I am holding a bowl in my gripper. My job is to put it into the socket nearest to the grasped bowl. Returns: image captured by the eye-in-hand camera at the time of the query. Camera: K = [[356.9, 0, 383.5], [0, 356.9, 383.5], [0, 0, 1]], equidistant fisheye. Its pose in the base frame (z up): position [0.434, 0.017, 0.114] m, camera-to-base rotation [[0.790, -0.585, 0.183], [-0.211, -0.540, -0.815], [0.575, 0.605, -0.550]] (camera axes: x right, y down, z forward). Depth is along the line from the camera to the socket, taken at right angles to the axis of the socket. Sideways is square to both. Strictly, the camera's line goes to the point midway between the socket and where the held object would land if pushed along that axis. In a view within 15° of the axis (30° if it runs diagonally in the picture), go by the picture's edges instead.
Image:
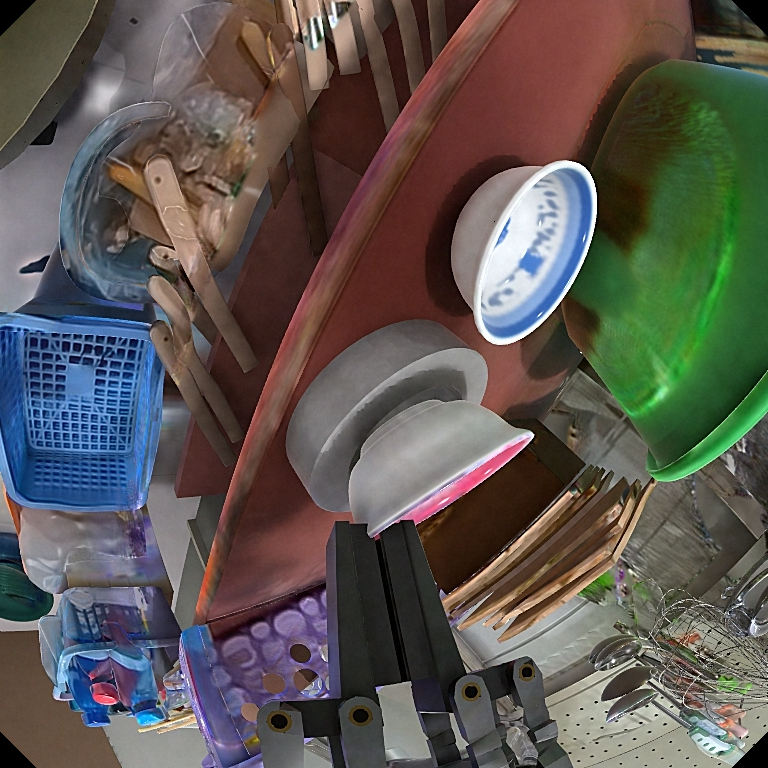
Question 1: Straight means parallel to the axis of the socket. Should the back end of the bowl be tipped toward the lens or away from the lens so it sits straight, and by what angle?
Toward the lens, 9°
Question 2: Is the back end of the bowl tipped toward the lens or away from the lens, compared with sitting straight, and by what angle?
Away from the lens, 9°
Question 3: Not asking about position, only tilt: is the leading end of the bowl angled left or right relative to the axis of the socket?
Right
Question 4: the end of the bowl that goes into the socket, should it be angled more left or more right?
left
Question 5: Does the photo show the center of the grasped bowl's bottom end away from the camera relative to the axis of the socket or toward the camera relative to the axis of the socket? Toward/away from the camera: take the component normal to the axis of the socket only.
Toward
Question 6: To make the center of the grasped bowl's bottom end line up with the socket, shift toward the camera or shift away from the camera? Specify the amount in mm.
Away, 30.5 mm
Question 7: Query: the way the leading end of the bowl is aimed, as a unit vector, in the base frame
[0.12, 0.17, -0.98]
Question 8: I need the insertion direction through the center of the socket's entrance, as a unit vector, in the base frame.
[0.00, 0.00, -1.00]
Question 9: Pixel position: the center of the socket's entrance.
[409, 441]
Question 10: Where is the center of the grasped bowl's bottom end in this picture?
[402, 430]
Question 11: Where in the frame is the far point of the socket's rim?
[425, 459]
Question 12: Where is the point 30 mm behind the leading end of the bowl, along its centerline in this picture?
[440, 487]
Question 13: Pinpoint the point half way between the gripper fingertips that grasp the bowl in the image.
[369, 541]
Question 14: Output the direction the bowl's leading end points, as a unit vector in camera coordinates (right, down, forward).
[-0.50, -0.75, 0.42]
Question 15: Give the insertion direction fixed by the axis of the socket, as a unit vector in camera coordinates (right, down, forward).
[-0.57, -0.61, 0.55]
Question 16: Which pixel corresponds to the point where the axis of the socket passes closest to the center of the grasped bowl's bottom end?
[417, 451]
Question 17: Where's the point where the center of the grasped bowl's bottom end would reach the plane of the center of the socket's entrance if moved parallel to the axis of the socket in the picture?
[392, 418]
